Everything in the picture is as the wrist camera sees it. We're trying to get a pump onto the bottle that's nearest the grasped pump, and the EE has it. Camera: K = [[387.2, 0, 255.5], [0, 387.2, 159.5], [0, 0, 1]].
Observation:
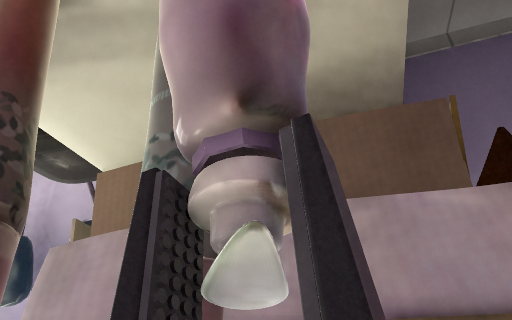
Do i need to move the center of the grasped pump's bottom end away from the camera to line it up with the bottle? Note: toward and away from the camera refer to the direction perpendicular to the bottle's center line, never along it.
No
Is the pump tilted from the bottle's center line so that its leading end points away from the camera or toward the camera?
Away
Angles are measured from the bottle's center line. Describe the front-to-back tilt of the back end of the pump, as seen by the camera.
Leaning toward the camera
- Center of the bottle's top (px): (242, 170)
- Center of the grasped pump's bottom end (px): (251, 189)
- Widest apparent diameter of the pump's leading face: 118 px
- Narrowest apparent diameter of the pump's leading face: 66 px
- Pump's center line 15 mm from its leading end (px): (251, 241)
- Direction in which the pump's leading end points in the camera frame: [0.00, -0.78, 0.63]
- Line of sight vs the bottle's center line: 62 degrees
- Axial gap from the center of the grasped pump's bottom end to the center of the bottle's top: 4.9 mm
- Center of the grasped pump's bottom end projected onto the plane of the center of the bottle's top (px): (250, 173)
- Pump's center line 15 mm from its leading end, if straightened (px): (256, 244)
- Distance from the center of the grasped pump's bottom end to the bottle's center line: 2.8 mm
